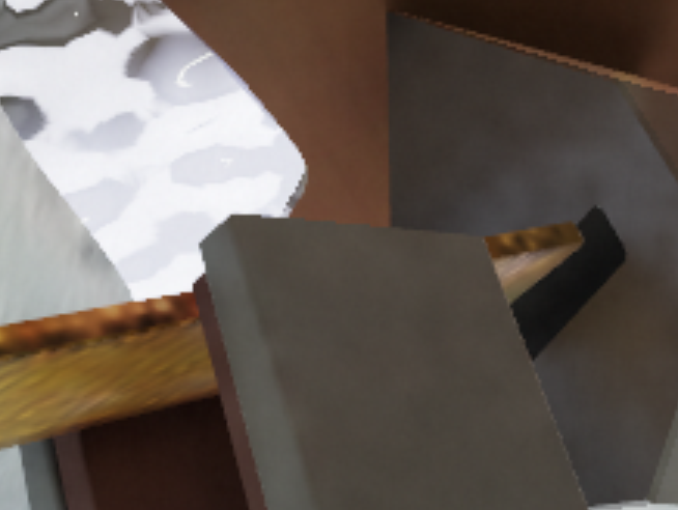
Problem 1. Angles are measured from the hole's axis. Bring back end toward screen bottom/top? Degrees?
Toward screen top, 14°
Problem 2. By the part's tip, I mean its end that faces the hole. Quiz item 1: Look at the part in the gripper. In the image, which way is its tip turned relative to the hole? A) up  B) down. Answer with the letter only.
A
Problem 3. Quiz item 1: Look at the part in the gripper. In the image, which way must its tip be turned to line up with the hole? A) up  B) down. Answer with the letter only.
B
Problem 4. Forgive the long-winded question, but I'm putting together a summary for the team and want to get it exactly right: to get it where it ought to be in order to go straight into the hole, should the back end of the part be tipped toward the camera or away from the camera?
Away
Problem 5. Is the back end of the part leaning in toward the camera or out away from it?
toward
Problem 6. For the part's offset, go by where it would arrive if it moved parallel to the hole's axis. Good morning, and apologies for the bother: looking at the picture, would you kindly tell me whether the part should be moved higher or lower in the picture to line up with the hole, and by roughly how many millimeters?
Lower, by 2 mm
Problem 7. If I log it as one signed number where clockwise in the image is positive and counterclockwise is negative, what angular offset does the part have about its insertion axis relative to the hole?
10°
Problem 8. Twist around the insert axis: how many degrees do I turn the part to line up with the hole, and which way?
10°, counterclockwise
